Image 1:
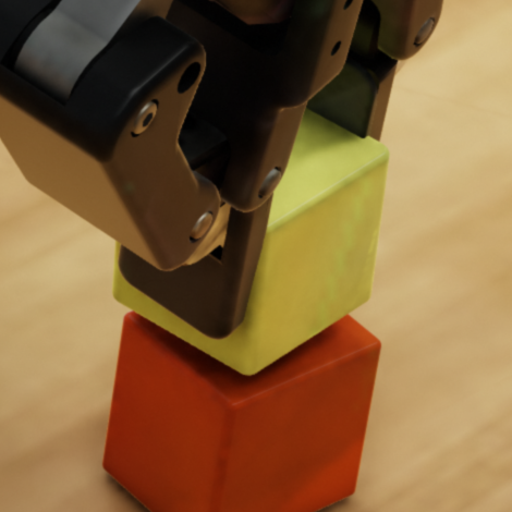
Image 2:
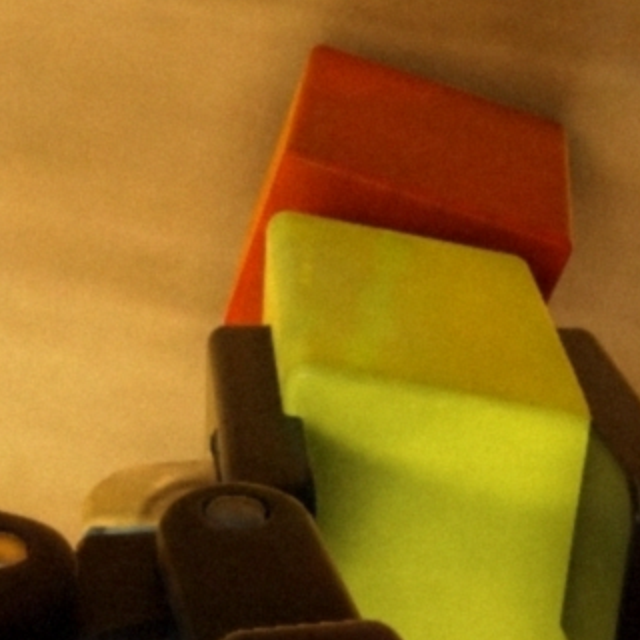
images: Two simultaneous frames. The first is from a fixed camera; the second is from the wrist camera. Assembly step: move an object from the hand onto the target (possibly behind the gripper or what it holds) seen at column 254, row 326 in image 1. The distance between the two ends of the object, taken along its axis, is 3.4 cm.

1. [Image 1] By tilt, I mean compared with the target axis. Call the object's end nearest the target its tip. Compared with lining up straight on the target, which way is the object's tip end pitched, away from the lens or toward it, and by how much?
Away from the lens, 10.2°

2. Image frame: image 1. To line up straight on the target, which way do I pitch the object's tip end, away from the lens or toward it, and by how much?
Toward the lens, 10.2°

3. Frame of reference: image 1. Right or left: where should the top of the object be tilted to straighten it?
right

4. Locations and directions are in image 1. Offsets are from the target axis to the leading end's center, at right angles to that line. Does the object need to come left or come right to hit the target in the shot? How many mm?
Right, 2.8 mm
